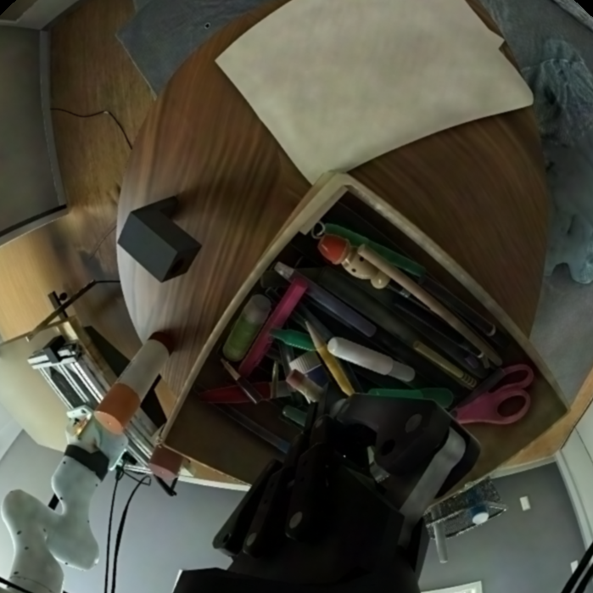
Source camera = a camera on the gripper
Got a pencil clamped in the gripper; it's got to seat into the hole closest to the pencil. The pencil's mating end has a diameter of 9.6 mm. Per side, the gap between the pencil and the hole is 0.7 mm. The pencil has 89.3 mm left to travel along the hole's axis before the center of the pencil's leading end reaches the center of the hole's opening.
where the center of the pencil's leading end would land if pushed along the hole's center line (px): [170, 276]
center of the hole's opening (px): [177, 266]
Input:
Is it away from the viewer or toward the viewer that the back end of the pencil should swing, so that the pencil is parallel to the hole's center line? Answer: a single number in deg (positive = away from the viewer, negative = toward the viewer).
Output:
-1.6
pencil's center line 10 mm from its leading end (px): [303, 384]
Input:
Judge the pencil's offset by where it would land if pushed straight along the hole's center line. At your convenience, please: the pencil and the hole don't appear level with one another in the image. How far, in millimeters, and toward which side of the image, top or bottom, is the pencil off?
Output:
Toward the bottom, 7 mm
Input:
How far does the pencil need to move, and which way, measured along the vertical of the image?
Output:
7 mm toward the top
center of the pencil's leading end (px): [290, 374]
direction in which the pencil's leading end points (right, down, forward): [-0.78, -0.62, -0.09]
